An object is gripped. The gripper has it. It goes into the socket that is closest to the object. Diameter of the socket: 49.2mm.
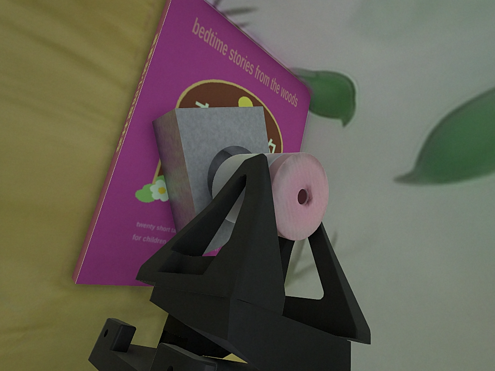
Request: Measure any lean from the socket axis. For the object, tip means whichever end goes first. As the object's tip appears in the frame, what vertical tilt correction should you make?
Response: Tip tilted down

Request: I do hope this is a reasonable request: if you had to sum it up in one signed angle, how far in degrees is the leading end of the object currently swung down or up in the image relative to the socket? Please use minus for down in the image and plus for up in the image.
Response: +2.7°

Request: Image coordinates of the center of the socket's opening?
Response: (237, 179)

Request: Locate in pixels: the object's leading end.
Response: (241, 188)

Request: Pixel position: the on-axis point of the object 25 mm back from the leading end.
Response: (264, 191)

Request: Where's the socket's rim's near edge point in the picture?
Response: (207, 178)

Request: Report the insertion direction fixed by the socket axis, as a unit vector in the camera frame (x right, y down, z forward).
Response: [-0.63, -0.02, 0.78]

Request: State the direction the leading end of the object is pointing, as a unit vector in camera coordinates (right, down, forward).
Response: [-0.61, -0.07, 0.79]

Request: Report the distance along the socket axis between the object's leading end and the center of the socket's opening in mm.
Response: 5.4 mm

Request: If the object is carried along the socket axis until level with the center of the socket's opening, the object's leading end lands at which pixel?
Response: (236, 188)

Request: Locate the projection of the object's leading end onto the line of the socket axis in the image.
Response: (241, 179)
